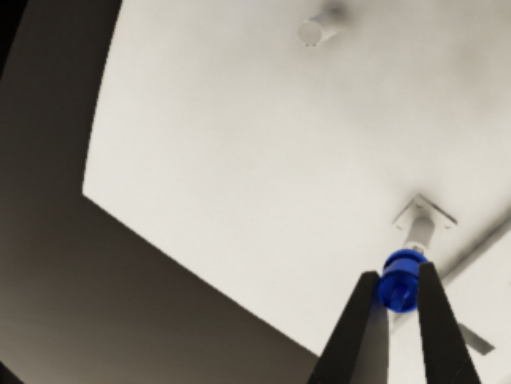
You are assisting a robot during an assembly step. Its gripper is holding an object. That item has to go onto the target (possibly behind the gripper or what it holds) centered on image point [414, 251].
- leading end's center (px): (407, 270)
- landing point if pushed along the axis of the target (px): (418, 243)
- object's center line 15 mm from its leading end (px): (400, 292)
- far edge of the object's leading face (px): (400, 290)

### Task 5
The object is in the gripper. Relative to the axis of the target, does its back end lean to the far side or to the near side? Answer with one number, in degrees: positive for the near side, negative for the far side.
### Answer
+16

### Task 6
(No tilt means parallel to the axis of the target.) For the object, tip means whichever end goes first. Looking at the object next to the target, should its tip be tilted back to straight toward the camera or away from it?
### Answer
Its tip should be tilted back toward the camera.
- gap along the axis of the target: 14 mm

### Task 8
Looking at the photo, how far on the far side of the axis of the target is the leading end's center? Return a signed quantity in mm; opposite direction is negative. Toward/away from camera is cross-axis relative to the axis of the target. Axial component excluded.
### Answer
-4

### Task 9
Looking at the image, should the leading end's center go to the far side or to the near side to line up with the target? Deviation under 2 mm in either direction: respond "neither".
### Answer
far side

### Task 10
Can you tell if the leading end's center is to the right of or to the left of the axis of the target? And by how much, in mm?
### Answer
0 mm

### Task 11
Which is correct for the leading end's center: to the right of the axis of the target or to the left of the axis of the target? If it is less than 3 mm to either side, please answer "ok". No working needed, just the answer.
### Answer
ok
